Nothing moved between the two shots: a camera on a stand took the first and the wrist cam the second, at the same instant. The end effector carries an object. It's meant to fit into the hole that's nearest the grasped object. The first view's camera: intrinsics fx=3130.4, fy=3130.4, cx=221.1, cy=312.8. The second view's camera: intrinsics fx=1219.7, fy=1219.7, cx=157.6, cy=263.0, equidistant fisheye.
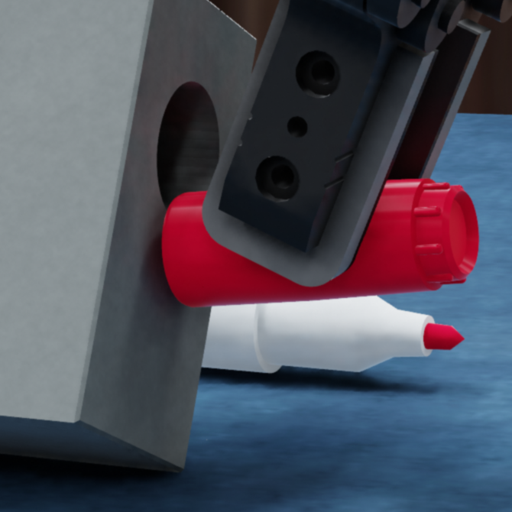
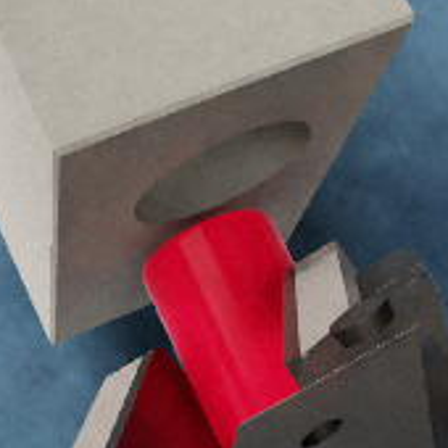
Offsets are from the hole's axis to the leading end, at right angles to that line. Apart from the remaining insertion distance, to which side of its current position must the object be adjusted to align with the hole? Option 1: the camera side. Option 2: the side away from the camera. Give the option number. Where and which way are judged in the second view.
1
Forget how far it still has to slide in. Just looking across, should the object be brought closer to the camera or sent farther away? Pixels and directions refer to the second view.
closer
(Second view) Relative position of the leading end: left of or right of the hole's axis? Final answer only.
left
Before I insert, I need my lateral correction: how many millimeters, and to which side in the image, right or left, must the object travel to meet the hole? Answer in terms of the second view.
5.6 mm, right
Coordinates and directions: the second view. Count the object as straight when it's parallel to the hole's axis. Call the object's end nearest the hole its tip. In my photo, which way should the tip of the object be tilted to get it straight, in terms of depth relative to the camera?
Toward the camera
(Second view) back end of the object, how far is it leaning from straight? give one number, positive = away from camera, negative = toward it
-7.1°
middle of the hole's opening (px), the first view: (188, 153)
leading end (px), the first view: (186, 250)
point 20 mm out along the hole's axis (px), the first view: (311, 160)
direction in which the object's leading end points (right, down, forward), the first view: [-0.91, 0.05, 0.42]
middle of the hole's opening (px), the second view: (224, 173)
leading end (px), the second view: (206, 248)
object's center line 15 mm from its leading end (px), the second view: (260, 357)
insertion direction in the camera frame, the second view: [-0.42, -0.87, 0.24]
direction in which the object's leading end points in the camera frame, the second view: [-0.40, -0.84, 0.36]
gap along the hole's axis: 0.0031 m
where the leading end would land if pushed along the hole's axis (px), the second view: (195, 225)
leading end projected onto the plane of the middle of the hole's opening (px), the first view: (167, 248)
